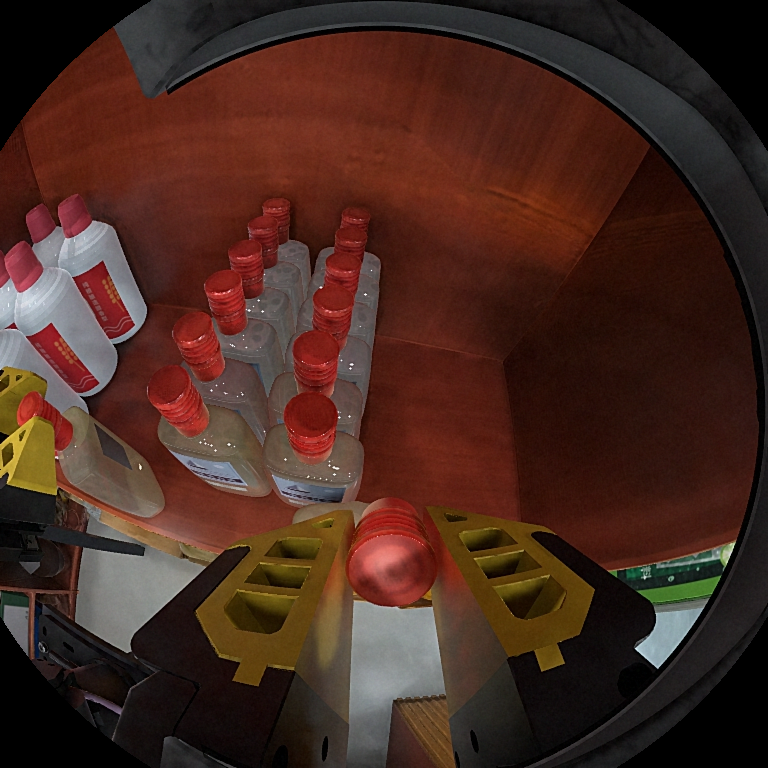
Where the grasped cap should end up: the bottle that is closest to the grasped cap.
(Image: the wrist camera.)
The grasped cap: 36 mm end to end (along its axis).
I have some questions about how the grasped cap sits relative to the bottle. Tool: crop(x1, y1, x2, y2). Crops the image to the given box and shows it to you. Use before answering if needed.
crop(280, 450, 460, 630)
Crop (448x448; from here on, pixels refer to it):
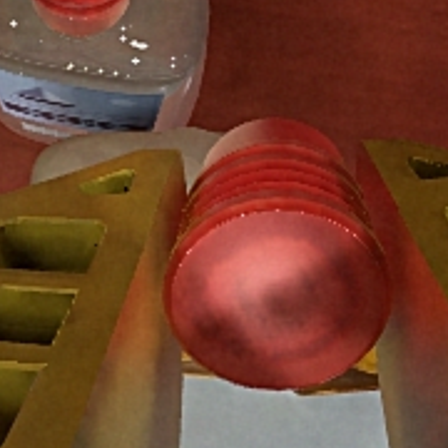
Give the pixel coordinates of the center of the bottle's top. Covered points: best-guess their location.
(189, 184)
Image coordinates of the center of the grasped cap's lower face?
(273, 186)
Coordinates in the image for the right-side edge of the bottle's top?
(249, 186)
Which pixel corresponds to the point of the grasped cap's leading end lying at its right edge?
(347, 190)
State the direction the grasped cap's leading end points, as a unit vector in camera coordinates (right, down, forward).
[0.01, 0.12, 0.99]
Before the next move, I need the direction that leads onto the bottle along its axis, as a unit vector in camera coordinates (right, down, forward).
[-0.19, 0.52, 0.83]
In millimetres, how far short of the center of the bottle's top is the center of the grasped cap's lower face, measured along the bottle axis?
Can't tell exactly from nearly end-on: about 7 to 21 mm. A look from the side would help.
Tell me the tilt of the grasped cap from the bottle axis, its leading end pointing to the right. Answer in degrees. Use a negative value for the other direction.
10.3
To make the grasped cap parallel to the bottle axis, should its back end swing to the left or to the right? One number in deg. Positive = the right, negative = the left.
10.3
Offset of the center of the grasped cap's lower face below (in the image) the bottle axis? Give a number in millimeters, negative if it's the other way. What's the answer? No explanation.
1
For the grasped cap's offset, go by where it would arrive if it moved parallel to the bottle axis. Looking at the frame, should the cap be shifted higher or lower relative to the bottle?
Higher
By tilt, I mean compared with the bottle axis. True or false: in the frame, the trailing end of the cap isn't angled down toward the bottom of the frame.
False
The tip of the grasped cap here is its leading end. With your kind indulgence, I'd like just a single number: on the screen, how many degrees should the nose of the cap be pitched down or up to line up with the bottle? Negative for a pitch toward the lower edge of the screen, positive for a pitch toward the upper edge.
-25.2°
